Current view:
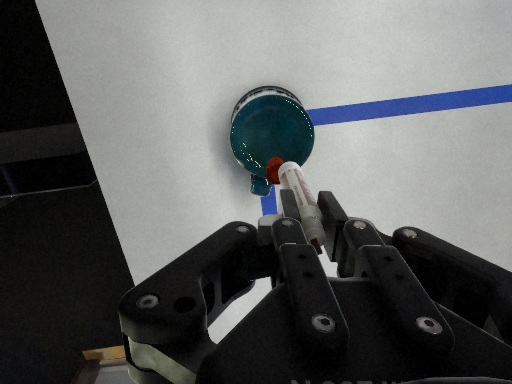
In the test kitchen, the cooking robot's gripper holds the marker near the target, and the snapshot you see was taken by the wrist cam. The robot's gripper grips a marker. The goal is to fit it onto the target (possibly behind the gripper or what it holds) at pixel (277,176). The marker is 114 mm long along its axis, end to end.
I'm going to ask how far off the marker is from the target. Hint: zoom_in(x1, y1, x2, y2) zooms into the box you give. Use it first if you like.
zoom_in(240, 120, 340, 220)
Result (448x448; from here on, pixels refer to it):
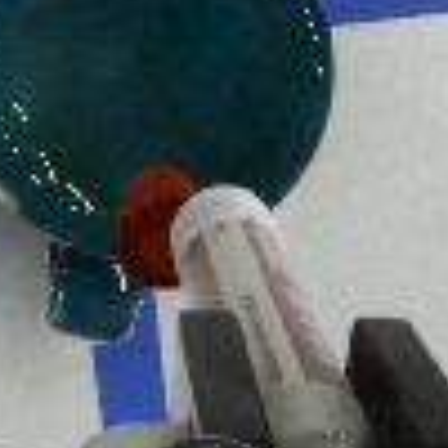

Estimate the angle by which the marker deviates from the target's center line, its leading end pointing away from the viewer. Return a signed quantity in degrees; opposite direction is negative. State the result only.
+1

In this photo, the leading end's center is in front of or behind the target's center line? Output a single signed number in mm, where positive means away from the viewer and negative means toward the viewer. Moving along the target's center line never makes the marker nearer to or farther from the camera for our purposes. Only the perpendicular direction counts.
-0.9
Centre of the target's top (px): (169, 253)
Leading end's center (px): (222, 235)
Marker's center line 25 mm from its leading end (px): (240, 284)
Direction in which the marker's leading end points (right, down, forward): [-0.01, -0.37, 0.93]
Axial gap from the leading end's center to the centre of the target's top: 0.3 mm
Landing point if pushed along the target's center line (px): (221, 234)
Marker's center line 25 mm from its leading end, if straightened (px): (239, 288)
